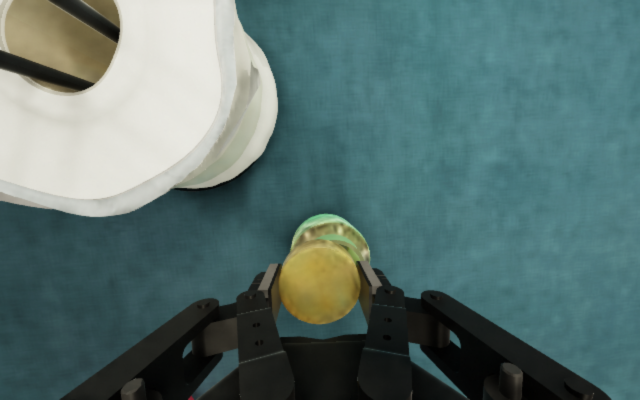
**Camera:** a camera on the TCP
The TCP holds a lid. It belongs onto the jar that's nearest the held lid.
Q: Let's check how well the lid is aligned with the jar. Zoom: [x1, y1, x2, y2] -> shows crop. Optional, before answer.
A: [260, 170, 440, 350]
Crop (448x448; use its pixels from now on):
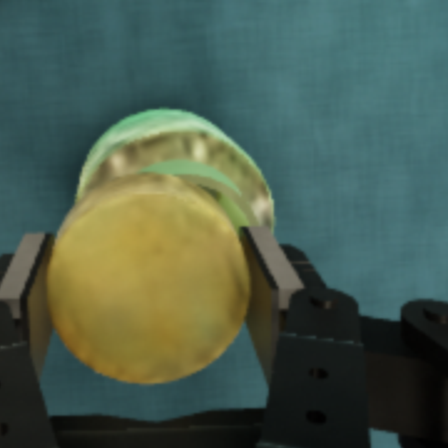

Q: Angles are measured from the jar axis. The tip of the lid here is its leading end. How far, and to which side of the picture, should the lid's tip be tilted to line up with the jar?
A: 3.5° to the left

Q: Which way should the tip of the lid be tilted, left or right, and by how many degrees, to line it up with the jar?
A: Left, 3.5 degrees
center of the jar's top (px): (183, 253)
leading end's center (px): (147, 262)
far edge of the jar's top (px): (200, 327)
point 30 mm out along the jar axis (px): (202, 314)
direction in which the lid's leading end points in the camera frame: [-0.02, -0.15, 0.99]
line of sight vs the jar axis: 25.5°
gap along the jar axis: 0.3 cm
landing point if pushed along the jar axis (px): (146, 257)
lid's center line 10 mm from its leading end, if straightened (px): (150, 281)
